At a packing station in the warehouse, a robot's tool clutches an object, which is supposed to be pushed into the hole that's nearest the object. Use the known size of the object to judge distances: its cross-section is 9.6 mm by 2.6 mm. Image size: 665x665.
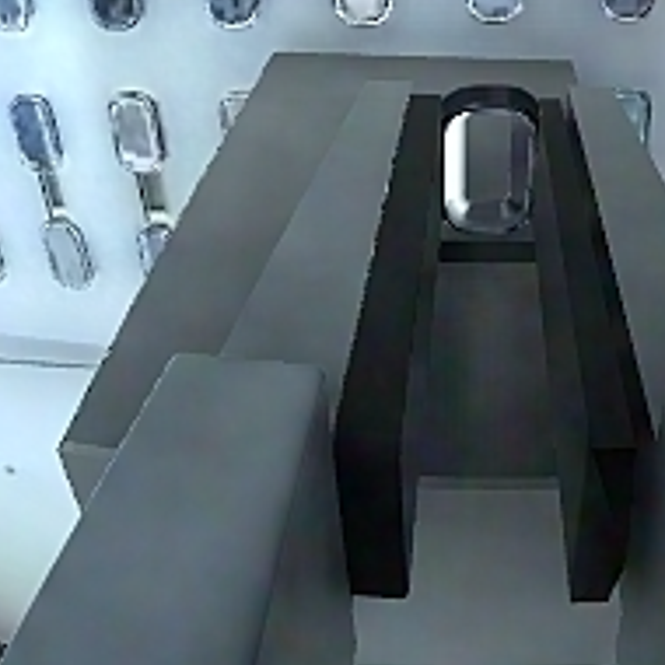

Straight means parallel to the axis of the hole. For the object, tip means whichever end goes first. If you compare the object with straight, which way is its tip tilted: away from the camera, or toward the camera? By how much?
Away from the camera, 11 degrees
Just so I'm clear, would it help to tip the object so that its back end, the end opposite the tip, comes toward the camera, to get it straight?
No
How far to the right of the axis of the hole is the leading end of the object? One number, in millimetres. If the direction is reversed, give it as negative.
0.1
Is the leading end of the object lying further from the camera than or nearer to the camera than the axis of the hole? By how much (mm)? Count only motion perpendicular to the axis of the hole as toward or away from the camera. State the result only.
Nearer, 2.2 mm
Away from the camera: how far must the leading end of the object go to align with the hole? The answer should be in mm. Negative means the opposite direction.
2.2
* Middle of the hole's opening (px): (483, 251)
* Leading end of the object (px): (485, 228)
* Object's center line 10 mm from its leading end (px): (488, 146)
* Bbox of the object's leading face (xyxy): [443, 219, 527, 238]
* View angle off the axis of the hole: 56°
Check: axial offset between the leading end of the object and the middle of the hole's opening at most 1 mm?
No
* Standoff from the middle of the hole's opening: 4.1 mm
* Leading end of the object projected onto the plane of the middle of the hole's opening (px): (484, 263)
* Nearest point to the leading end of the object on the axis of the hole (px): (485, 217)
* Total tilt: 11°
